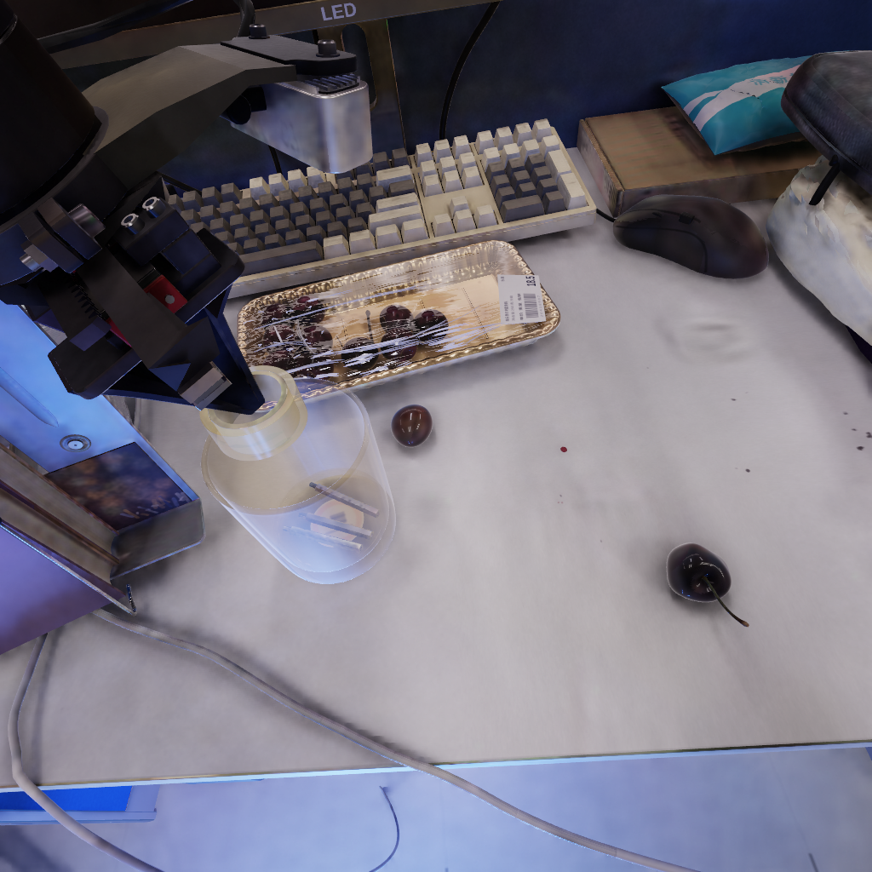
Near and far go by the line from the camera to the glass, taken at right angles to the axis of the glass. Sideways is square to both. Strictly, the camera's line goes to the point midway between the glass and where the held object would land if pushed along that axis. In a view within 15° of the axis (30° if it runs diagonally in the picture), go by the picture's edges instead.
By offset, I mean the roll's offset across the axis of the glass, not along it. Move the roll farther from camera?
No
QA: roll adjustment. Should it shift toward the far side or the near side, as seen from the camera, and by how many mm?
Near side, 6.3 mm
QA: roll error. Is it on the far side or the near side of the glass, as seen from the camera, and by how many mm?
Far side, 6.3 mm
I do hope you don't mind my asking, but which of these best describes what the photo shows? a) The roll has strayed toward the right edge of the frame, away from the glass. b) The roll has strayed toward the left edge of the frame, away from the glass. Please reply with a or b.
b
